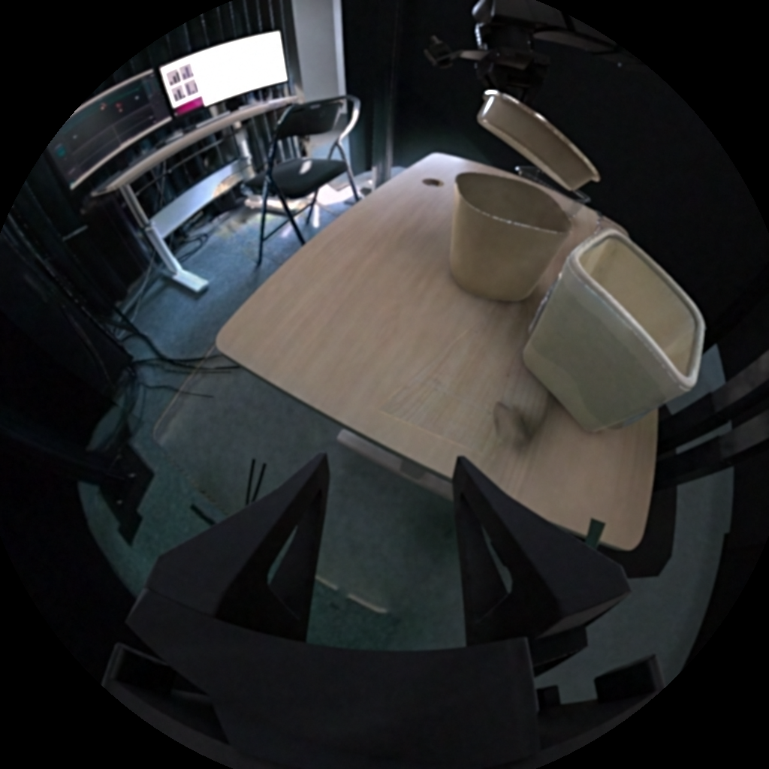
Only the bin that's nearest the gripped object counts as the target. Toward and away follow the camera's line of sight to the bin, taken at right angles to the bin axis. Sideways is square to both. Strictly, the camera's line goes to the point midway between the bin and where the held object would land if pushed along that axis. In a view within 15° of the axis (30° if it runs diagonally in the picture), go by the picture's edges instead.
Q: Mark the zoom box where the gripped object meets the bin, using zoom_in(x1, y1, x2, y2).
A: zoom_in(460, 80, 650, 270)
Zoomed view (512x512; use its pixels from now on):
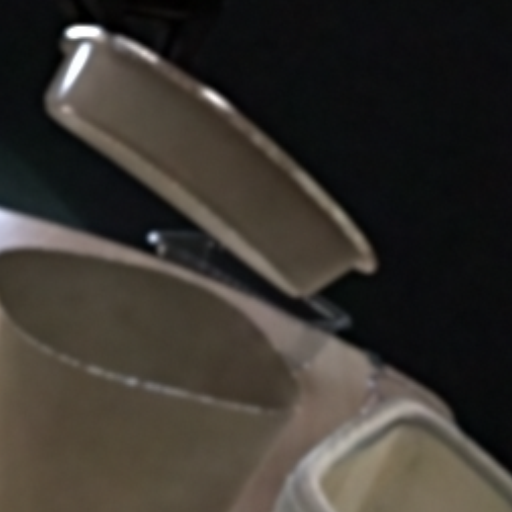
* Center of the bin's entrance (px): (146, 315)
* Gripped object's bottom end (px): (172, 194)
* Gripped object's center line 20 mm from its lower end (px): (198, 163)
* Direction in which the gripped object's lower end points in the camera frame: [-0.43, 0.47, 0.77]
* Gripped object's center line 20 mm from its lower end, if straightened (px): (183, 155)
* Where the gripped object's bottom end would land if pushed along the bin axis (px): (141, 304)
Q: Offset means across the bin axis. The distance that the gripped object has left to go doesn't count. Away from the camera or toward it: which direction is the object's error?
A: Away from the camera.
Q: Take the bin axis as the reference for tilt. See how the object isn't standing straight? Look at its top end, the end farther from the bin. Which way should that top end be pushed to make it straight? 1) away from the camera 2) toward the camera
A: 2
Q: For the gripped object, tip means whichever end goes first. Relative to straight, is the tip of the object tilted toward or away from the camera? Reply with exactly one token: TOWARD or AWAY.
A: TOWARD
